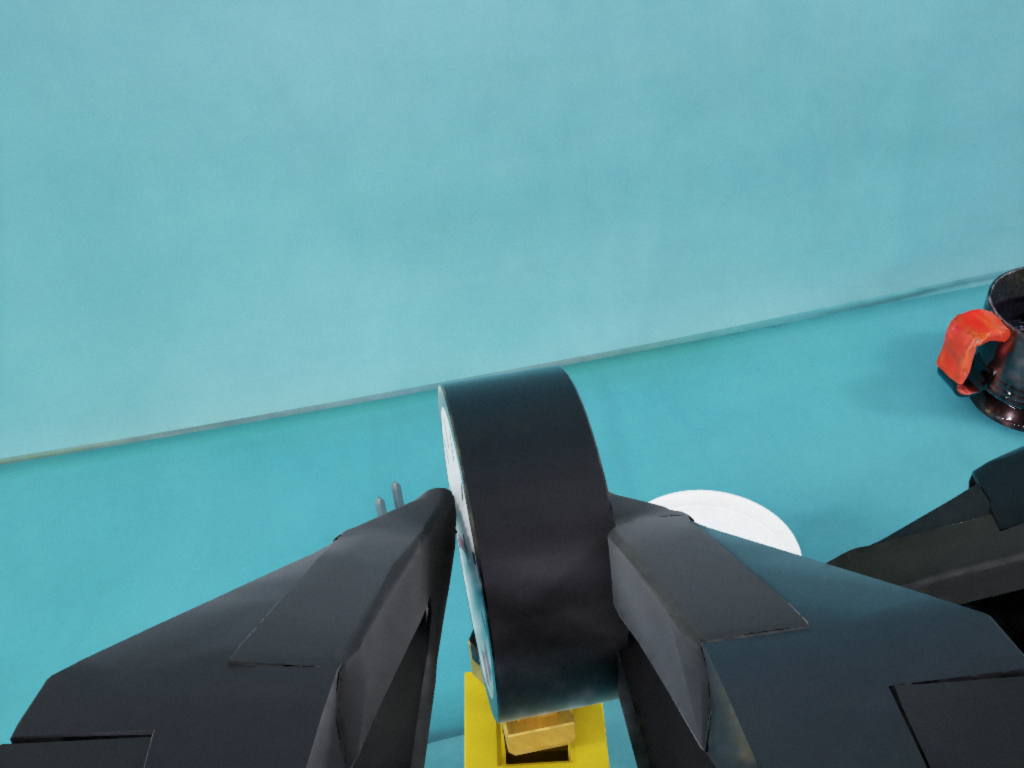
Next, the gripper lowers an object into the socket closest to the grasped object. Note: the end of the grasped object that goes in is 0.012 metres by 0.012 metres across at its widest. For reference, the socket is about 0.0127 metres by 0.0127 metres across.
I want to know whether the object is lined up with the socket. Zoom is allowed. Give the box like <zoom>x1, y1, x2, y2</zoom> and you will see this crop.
<zoom>400, 488, 680, 768</zoom>
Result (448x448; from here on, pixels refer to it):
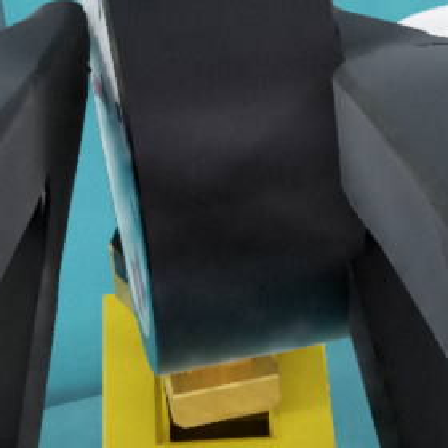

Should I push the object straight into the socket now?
Not yet. Roll the object 9° clockwise, as seen from its top. Move the object 1.9 mm farther from the camera. Then guide it straight in.

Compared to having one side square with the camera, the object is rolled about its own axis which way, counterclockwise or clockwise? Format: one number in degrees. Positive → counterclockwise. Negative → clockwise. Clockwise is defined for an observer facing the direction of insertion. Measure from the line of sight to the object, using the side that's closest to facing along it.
9

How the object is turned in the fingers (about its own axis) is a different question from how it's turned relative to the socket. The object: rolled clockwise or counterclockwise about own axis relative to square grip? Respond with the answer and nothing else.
counterclockwise

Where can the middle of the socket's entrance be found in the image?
[215, 384]

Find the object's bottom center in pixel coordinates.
[216, 380]

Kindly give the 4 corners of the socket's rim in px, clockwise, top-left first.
[157, 337], [267, 331], [276, 434], [160, 441]

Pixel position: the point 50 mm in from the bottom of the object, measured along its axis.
[200, 86]

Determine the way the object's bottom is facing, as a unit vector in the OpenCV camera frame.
[0.05, 0.76, 0.65]

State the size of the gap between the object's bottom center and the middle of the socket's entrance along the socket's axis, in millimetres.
4.2 mm

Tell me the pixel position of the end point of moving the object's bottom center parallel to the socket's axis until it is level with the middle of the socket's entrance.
[218, 399]

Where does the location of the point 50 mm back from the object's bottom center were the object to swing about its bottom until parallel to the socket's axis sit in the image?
[196, 99]
